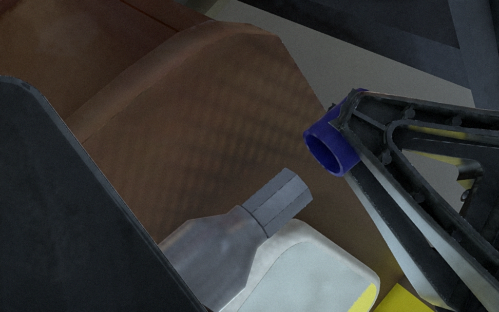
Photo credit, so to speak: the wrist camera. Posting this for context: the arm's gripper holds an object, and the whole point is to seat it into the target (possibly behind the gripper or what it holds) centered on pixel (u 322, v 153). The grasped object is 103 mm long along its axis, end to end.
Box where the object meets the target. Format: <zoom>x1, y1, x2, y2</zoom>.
<zoom>130, 80, 350, 300</zoom>
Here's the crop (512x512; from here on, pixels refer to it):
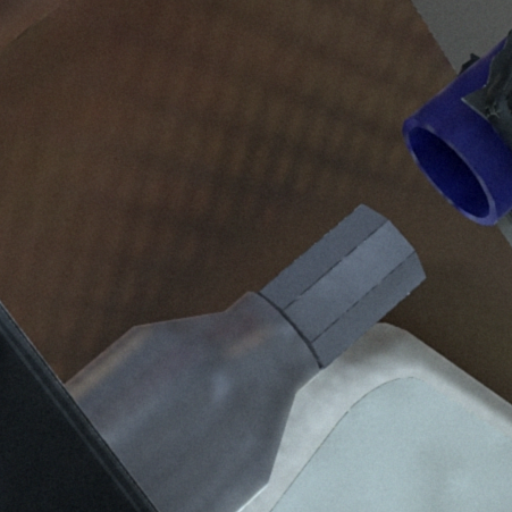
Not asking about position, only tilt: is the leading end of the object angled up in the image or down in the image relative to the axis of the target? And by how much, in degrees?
1 degree up
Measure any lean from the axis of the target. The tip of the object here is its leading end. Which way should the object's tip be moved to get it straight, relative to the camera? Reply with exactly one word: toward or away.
toward
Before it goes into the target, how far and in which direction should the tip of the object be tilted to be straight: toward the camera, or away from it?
4° toward the camera
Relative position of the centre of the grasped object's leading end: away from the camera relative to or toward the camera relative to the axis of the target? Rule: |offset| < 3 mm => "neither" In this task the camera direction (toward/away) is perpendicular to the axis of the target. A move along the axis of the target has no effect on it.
away
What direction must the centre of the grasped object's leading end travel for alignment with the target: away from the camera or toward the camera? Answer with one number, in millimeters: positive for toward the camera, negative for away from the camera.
5
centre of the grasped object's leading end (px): [389, 244]
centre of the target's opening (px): [448, 172]
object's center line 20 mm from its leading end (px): [278, 341]
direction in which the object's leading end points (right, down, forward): [0.74, -0.61, 0.28]
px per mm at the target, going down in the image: 7.6
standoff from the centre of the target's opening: 11 mm
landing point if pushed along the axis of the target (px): [450, 192]
